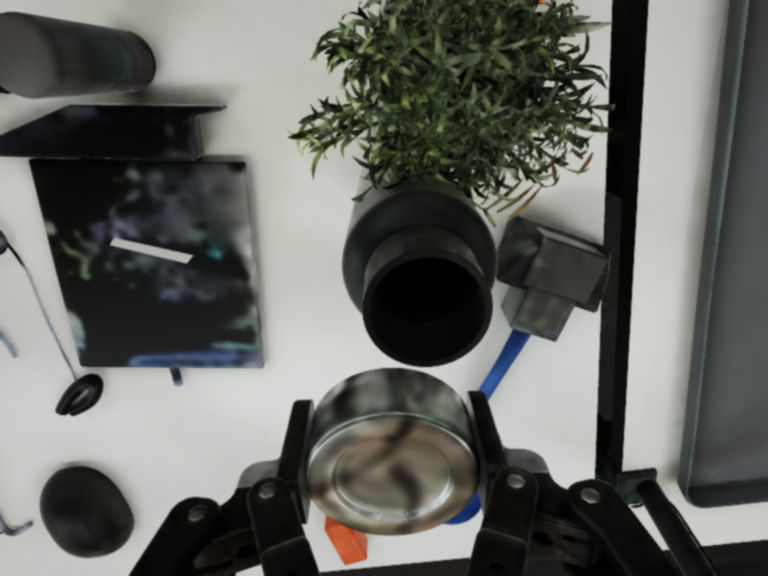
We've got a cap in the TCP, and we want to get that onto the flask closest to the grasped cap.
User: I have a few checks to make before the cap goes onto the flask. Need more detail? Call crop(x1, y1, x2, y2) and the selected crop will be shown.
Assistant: crop(180, 146, 610, 576)
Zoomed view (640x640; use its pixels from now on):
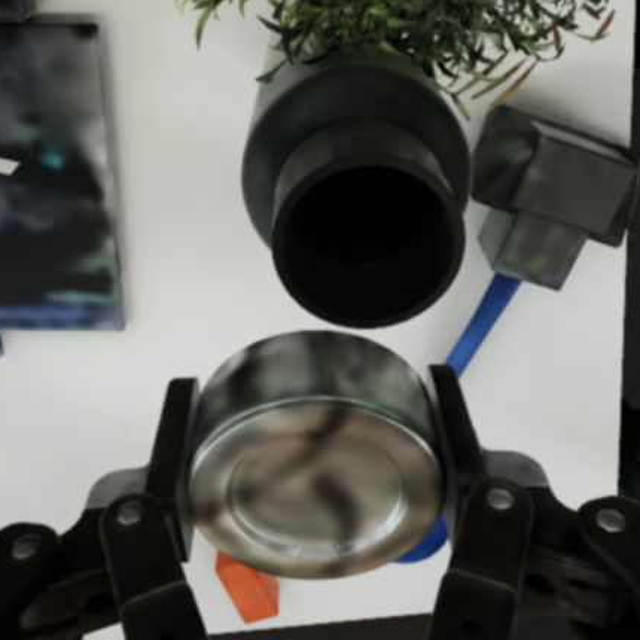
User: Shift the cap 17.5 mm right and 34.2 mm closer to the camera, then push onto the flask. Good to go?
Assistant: No. Swing the cap's back end 6° closer to the camera, pivoting on its leading end. Then make that move, and guide it straight on.
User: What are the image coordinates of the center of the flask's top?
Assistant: (368, 246)
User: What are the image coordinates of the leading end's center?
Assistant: (314, 422)
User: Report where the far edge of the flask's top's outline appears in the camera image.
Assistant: (374, 330)
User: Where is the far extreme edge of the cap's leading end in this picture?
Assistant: (324, 503)
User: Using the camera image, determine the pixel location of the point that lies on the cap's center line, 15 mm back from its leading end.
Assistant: (315, 471)
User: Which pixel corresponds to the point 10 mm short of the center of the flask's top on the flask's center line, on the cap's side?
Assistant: (372, 264)
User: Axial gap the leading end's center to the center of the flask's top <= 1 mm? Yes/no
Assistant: No
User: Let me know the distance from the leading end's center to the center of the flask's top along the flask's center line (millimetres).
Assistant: 23.8
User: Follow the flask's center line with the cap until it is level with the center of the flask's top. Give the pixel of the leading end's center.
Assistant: (312, 365)
